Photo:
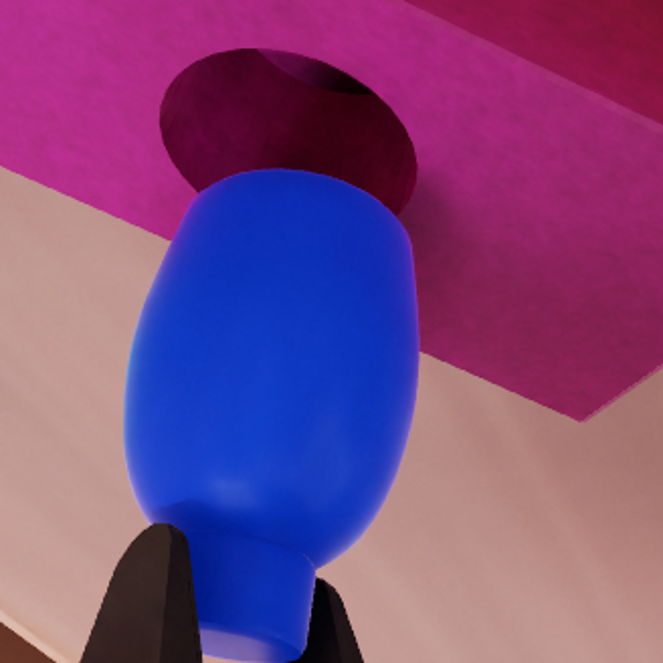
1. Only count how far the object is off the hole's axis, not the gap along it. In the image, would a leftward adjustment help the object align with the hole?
Yes
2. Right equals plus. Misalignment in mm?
4 mm
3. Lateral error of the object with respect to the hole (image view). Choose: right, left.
Right
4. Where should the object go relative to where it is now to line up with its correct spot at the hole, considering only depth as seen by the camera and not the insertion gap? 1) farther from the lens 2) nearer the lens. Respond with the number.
2
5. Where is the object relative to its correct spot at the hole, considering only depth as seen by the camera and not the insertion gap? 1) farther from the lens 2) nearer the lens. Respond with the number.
1
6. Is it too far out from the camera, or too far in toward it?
Too far out from the camera, 2 mm.
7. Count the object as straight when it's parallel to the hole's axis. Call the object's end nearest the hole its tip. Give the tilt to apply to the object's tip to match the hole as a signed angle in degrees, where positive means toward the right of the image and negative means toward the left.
+7°
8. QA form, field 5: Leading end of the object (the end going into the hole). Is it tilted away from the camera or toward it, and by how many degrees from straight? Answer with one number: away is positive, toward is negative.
-4°
